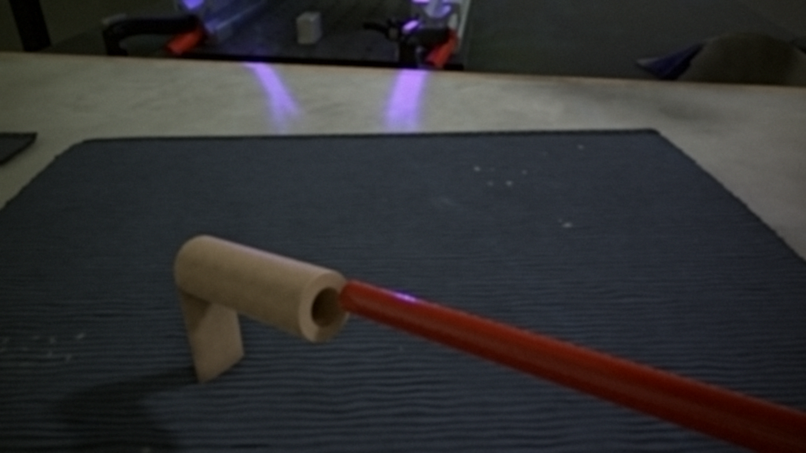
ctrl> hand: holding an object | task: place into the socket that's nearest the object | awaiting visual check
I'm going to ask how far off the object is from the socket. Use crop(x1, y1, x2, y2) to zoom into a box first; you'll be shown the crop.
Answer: crop(260, 220, 440, 400)
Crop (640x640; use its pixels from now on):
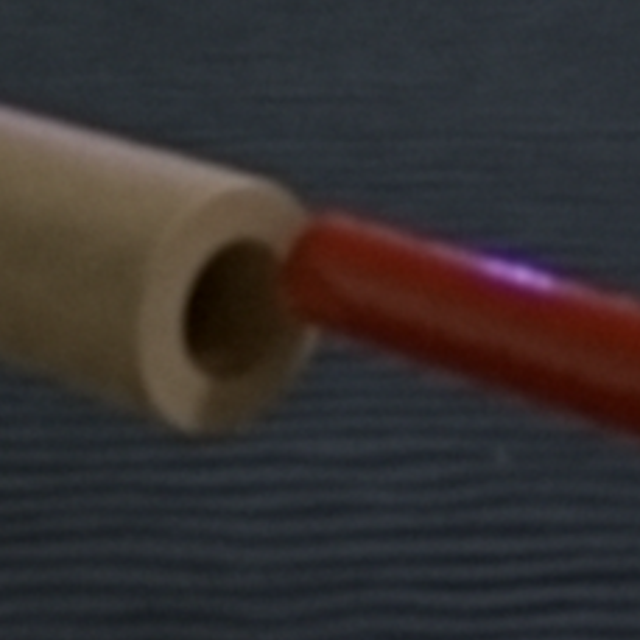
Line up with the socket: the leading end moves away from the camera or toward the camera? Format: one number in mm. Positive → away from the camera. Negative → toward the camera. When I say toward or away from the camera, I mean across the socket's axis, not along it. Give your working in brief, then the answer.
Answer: Leading end at [320, 270], socket at [236, 309]
Gap along the axis ≈ 2.6 mm
Pushed straight in, it lands at [291, 262]
Its miss has a component of 37.8 px away from the camera
Scale that way ≈ 10.74 px/mm
Offset = 37.8 / 10.74 = 3.5 mm
Answer: -3.5
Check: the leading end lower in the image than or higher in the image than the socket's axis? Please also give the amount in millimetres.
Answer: higher, 3.9 mm
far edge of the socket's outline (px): [284, 324]
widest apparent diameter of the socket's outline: 149 px
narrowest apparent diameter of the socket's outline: 102 px
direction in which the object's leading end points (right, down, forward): [-0.77, -0.16, 0.62]
